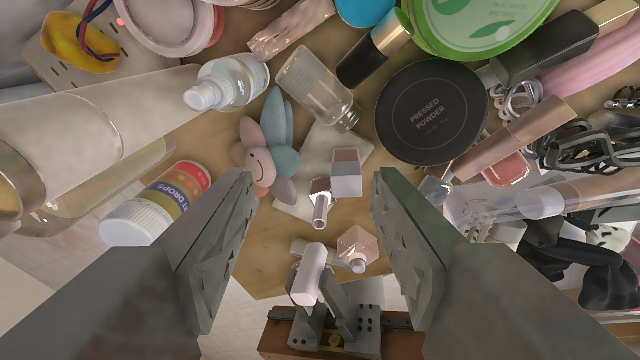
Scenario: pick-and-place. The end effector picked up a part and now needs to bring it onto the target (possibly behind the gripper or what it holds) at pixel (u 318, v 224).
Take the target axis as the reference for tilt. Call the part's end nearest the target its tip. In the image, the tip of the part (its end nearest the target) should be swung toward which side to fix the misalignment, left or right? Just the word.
left
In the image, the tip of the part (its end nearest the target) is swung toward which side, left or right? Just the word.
right
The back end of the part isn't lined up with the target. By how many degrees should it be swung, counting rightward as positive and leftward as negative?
+7°
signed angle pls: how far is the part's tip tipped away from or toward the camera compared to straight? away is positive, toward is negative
-4°
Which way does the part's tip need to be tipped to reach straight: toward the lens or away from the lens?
Away from the lens, by 4°.
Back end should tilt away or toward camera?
toward
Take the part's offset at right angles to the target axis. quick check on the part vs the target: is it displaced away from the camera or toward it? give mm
toward the camera, 5.2 mm
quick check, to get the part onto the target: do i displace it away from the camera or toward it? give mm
away from the camera, 5.2 mm
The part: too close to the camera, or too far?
Too close
